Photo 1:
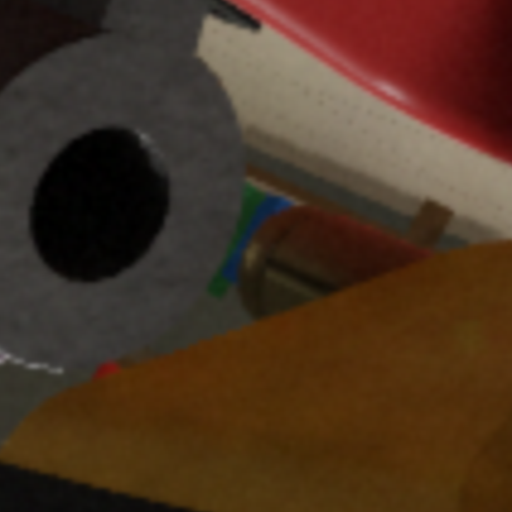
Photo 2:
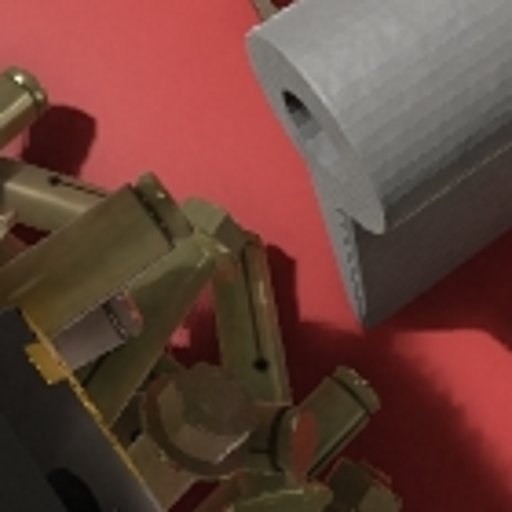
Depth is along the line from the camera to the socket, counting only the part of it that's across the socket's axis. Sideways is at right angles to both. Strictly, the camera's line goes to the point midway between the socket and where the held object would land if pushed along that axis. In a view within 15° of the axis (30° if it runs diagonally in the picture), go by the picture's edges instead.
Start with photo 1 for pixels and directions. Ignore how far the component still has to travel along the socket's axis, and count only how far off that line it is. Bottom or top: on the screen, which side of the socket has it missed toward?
top

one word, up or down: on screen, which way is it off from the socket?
up

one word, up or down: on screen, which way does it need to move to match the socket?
down

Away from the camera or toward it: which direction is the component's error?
Away from the camera.

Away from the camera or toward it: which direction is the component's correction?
Toward the camera.

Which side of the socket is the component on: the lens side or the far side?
the far side
